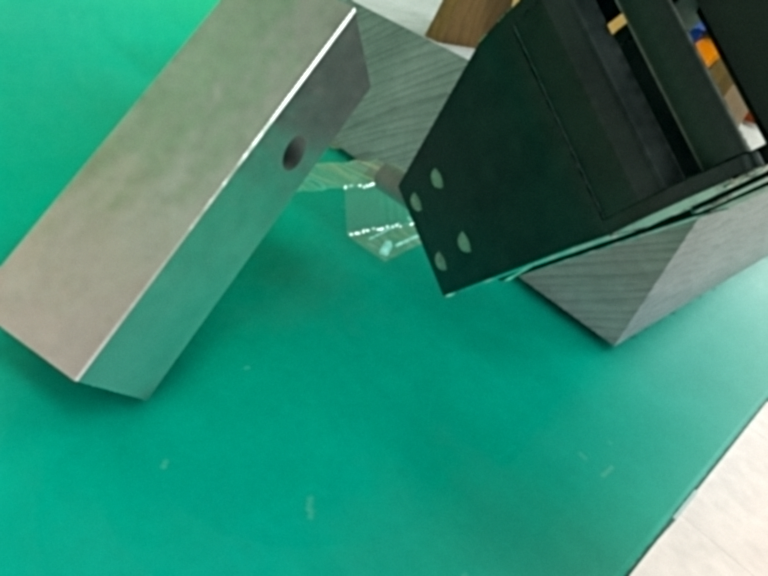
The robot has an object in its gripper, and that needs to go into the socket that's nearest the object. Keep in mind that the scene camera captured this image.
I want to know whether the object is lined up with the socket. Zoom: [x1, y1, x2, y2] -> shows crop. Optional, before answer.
[270, 60, 450, 240]
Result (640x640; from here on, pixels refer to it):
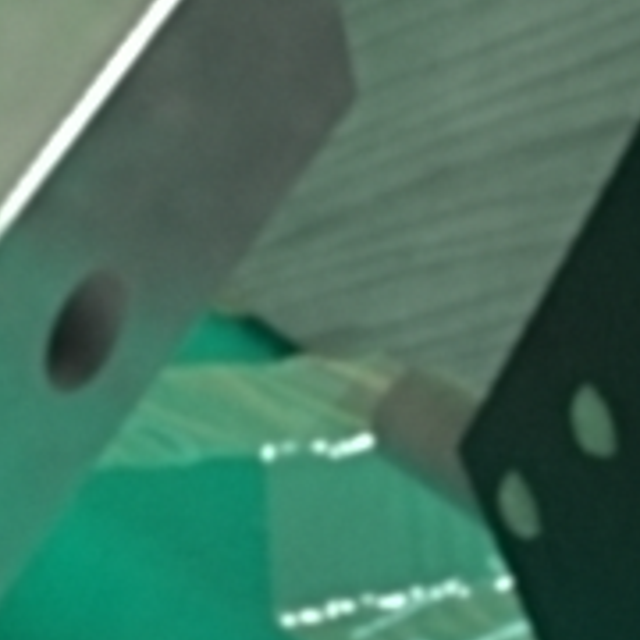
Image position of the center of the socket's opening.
(86, 331)
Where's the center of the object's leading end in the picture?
(409, 414)
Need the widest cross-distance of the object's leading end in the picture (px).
110 px
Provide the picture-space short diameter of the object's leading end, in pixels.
73 px
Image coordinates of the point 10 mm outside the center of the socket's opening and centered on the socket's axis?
(192, 386)
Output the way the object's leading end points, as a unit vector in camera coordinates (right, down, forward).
[-0.62, -0.52, 0.59]
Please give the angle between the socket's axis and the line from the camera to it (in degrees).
61°
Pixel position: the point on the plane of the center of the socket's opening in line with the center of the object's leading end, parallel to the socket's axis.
(116, 265)
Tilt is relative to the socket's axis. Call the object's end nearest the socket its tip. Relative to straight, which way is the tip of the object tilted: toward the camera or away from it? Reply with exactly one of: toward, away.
away
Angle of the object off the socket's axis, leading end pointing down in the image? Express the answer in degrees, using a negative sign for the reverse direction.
-5
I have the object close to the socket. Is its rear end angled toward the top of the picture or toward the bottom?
Bottom
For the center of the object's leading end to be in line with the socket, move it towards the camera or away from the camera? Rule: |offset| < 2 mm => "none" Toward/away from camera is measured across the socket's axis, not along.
none
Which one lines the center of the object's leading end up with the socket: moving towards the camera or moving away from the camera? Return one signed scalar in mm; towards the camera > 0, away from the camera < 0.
-0.2
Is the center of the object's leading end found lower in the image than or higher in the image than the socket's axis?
Higher
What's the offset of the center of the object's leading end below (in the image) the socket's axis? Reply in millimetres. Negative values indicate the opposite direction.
-5.5
